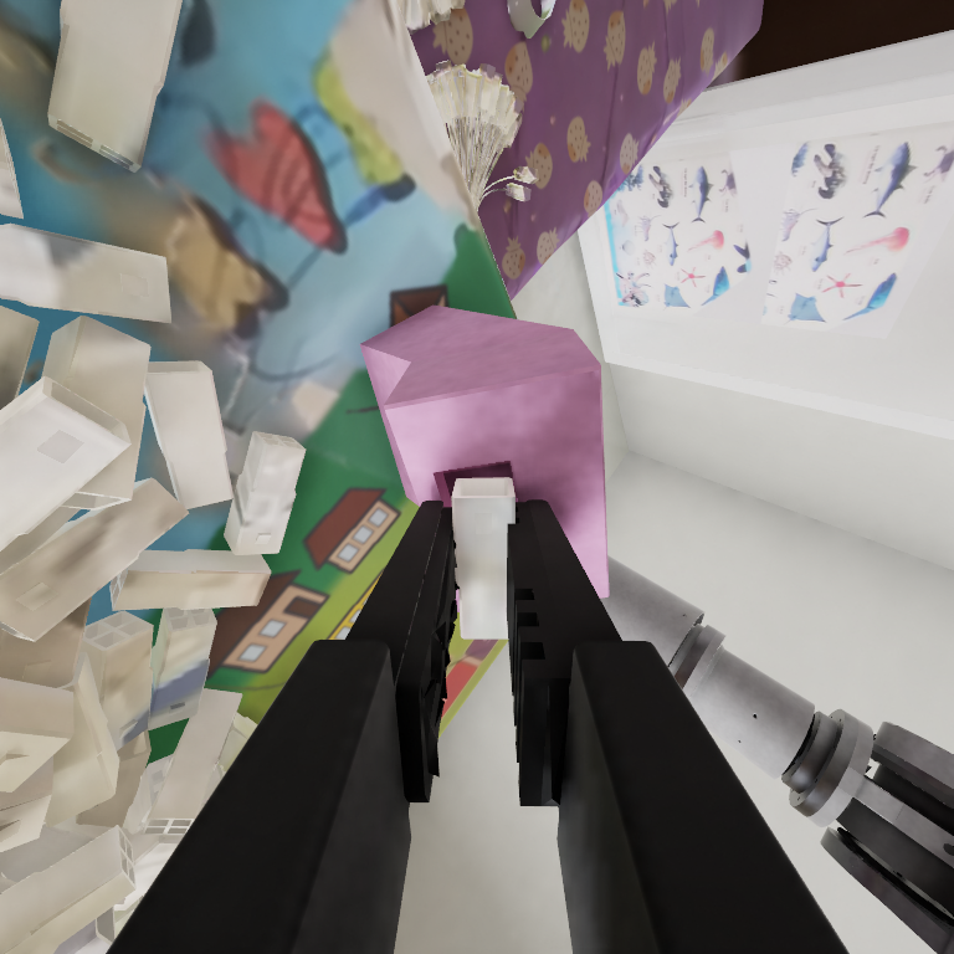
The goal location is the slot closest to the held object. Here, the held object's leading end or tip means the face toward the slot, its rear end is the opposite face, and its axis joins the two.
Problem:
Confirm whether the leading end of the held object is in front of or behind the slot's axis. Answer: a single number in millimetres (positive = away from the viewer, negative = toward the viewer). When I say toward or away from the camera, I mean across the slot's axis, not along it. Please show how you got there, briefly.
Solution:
Leading end at [485, 545], slot at [487, 532]
Gap along the axis ≈ 3.5 mm
Pushed straight in, it lands at [485, 532]
Its miss has a component of 0.1 px away from the viewer
Scale that way ≈ 3.98 px/mm
Offset = 0.1 / 3.98 = 0.0 mm
So: 0.0
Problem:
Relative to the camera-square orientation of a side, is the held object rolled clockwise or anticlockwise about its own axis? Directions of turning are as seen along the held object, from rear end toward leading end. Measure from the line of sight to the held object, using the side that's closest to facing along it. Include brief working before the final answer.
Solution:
Across its leading end, its midline runs from [459, 545] to [511, 545]
Square to the camera, that would run from [459, 544] to [511, 545]
So it's rolled about 2° anticlockwise
So: anticlockwise
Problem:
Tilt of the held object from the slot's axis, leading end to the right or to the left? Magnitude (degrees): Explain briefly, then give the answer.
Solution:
Leading end at [485, 545]
10 mm back along its center line: [484, 575]
If it were straight, that would be at [483, 588]
The difference has a component of 0.7 px to the right
At about 6.25 px/mm, that's 0.7 / 6.25 = 0.1 mm
Its rear end leans asin(0.1 / 10) = 1° that way, so its leading end points to the left
So: left, 1°
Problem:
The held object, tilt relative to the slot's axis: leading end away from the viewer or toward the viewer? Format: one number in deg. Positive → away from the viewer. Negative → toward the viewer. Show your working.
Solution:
Leading end at [485, 545]
10 mm back along its center line: [484, 575]
If it were straight, that would be at [483, 588]
The difference has a component of 11.2 px toward the viewer
At about 4.32 px/mm, that's 11.2 / 4.32 = 2.6 mm
Its rear end leans asin(2.6 / 10) = 15° that way, so its leading end points away from the viewer
So: 15
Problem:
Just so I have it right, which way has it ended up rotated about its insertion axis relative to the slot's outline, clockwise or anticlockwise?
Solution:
Clockwise
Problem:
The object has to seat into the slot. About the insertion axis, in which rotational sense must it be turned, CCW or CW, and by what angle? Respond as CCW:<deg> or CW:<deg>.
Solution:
CCW:10
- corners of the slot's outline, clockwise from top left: [432, 472], [510, 460], [533, 582], [469, 589]
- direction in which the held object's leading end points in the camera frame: [0.03, -0.31, 0.95]
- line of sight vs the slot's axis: 41°
